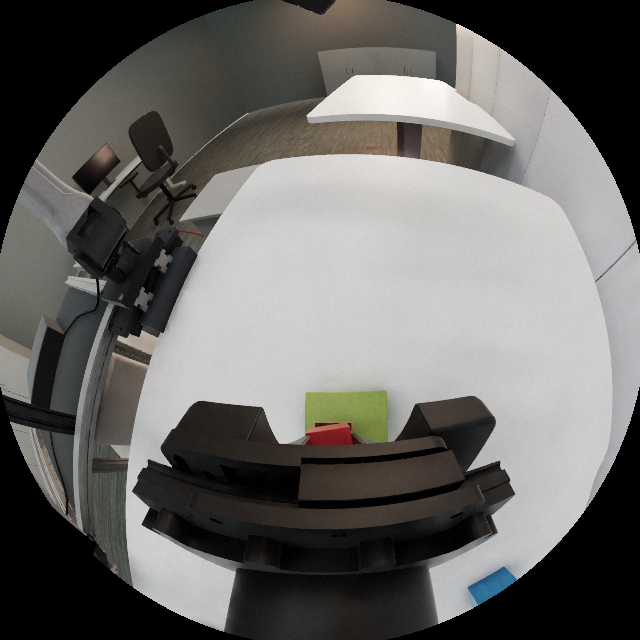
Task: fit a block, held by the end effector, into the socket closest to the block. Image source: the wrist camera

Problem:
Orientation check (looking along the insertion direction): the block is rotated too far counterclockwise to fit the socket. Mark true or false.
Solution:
True
